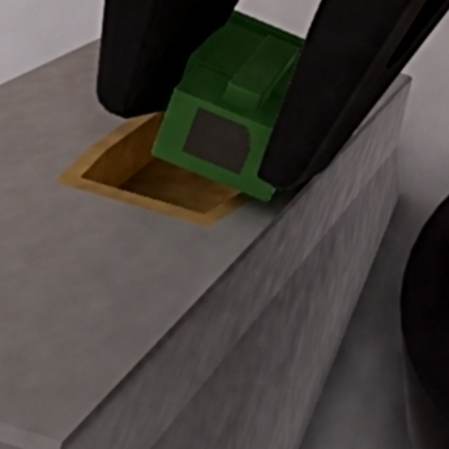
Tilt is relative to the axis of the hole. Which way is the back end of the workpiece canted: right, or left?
It's canted right.
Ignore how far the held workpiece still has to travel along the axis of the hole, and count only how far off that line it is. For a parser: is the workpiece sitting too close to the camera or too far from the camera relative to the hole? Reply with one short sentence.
It is too far from the camera.
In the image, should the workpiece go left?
Yes
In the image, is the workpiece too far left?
No
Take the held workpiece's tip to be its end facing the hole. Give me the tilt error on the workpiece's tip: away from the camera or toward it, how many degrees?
Away from the camera, 5°
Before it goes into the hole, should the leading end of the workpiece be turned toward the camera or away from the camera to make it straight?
toward
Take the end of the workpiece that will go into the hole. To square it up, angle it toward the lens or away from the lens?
Toward the lens
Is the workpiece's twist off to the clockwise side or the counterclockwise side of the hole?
counterclockwise
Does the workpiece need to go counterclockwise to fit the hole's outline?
No
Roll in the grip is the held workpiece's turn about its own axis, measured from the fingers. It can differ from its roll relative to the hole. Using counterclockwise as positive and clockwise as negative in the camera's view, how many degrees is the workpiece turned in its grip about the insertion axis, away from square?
+8°
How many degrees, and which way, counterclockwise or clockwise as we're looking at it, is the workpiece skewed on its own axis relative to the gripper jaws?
8 degrees counterclockwise
